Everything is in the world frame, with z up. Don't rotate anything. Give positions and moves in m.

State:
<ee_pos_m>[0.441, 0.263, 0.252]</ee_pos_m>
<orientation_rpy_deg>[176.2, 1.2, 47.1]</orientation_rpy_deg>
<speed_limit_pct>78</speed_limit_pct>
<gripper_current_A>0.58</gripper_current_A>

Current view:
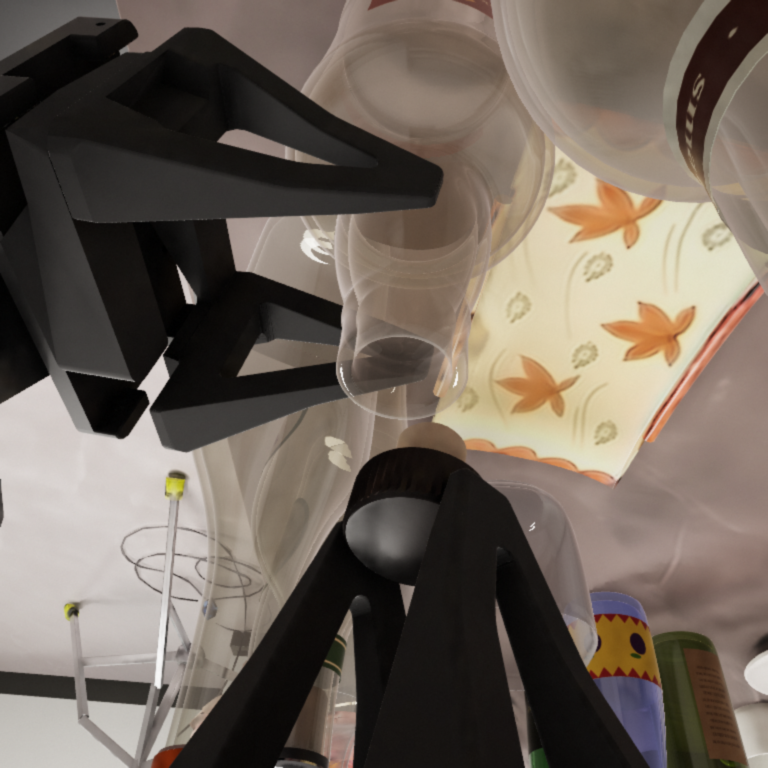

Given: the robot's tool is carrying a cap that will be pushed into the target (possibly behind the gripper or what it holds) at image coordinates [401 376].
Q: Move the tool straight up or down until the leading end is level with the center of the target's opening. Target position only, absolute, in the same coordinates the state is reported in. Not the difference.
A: [0.441, 0.263, 0.239]
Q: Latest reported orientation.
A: [176.2, 1.2, 47.1]
